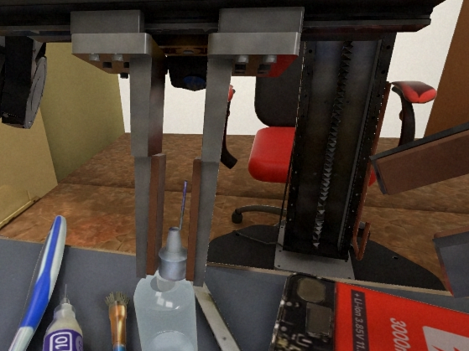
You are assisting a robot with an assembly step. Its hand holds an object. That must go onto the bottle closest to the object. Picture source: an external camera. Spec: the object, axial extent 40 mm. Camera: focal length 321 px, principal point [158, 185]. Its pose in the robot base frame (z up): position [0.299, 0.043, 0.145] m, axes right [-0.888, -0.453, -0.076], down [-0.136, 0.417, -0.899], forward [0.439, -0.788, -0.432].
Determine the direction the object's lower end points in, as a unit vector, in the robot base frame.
[0.01, 0.11, -0.99]
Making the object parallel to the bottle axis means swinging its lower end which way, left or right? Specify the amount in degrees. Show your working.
Lower end at [173, 271]
30 mm back along its center line: [174, 205]
If it were straight, that would be at [169, 209]
The difference has a component of 5.1 px right
At about 2.64 px/mm, that's 5.1 / 2.64 = 1.9 mm
Its top leans asin(1.9 / 30) = 4° that way, so its lower end points left
Answer: 4 deg right
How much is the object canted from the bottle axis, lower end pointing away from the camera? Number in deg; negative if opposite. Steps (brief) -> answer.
If it were straight, the object would be seen about 49° from end-on
It's seen about 54° from end-on
Its top leans 54 - 49 = 5° away from the camera, so its lower end points towards the camera
Answer: -5
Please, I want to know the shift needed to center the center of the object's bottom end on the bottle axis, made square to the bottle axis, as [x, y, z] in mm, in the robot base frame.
[4.0, -1.4, 0.0]
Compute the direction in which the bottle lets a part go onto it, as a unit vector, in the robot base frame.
[0.00, 0.00, -1.00]
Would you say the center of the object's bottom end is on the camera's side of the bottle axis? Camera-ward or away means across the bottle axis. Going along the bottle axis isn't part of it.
Yes
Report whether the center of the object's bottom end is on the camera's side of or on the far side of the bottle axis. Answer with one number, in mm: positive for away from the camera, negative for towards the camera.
-3.1
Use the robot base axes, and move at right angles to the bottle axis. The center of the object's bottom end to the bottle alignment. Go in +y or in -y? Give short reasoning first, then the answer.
Move right ≈ -2.8 mm, along [-0.88, -0.47, 0.00]
Move away from the camera ≈ 3.1 mm, along [0.47, -0.88, 0.00]
y: -2.8 × -0.47 + 3.1 × -0.88 = -1.4 mm
Answer: -y
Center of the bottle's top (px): [167, 273]
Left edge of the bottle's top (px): [156, 274]
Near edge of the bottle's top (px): [167, 281]
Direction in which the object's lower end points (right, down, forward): [0.01, 0.94, 0.35]
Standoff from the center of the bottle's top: 3.4 mm
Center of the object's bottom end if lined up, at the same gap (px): [166, 266]
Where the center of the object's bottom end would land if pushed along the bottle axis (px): [174, 277]
